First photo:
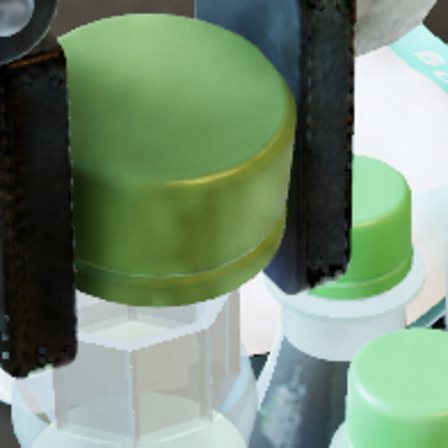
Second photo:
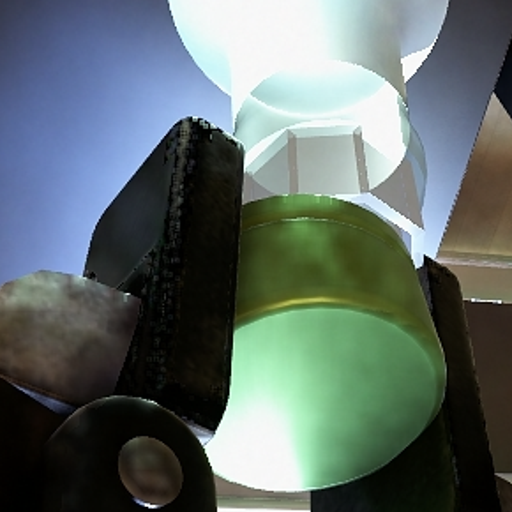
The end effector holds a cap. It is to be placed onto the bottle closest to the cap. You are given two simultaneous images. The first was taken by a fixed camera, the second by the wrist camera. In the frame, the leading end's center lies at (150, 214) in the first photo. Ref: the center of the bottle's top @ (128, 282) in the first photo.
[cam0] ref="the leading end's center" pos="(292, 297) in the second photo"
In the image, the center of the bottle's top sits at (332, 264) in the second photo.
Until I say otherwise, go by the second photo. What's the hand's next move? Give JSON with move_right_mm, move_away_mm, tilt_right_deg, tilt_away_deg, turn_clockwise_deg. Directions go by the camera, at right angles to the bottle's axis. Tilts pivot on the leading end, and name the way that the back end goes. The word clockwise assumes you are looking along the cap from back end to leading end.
{"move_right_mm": 4.7, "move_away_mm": 0.7, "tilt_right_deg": -5, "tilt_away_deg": 7, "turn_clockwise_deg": 0}
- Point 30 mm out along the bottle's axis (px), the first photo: (116, 30)
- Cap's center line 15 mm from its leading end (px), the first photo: (158, 101)
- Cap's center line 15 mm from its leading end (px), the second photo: (308, 398)
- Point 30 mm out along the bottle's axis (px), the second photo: (351, 500)
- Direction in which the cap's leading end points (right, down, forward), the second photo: [-0.12, -0.59, 0.80]
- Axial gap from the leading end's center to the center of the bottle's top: 5.5 mm
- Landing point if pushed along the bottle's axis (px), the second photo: (291, 262)
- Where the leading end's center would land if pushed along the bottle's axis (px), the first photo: (152, 258)
